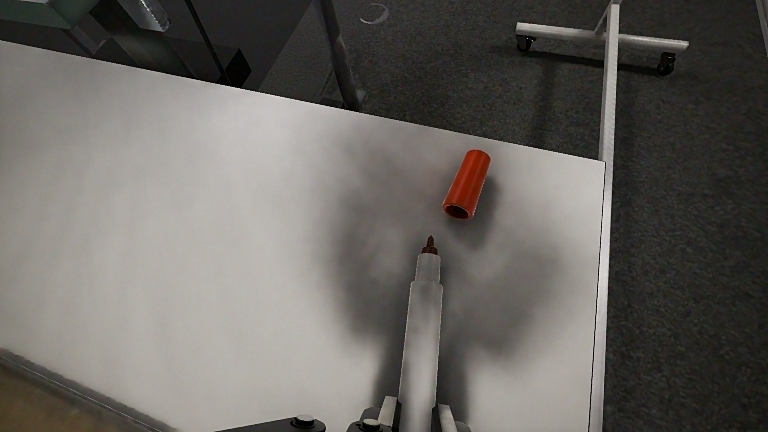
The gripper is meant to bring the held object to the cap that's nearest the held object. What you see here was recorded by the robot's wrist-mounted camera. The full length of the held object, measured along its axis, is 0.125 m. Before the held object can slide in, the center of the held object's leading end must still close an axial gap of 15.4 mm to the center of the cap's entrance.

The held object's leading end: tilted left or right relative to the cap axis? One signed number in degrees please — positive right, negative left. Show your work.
Leading end at (431, 234)
50 mm back along its center line: (422, 337)
If it were straight, that would be at (392, 329)
The difference has a component of 30.8 px right
At about 2.28 px/mm, that's 30.8 / 2.28 = 13.5 mm
Its tail end leans asin(13.5 / 50) = 16° that way, so its leading end points left
Answer: -16
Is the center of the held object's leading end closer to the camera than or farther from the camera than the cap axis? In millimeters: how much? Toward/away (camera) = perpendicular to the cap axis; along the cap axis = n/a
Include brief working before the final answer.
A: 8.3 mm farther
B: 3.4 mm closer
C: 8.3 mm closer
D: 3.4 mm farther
Leading end at (431, 234), cap at (456, 212)
Gap along the axis ≈ 15.4 mm
Pushed straight in, it lands at (441, 209)
Its miss has a component of 2.9 px farther from the camera
Scale that way ≈ 0.85 px/mm
Offset = 2.9 / 0.85 = 3.4 mm
Answer: D
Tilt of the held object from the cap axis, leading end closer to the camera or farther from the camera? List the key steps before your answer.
If it were straight, the held object would be seen about 69° from end-on
It's seen about 65° from end-on
Its tail end leans 69 - 65 = 4° closer to the camera, so its leading end points farther from the camera
Answer: farther
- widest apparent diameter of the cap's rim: 24 px
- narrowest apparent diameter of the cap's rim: 10 px
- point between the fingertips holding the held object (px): (414, 426)
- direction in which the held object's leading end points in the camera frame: [0.15, -0.88, 0.45]
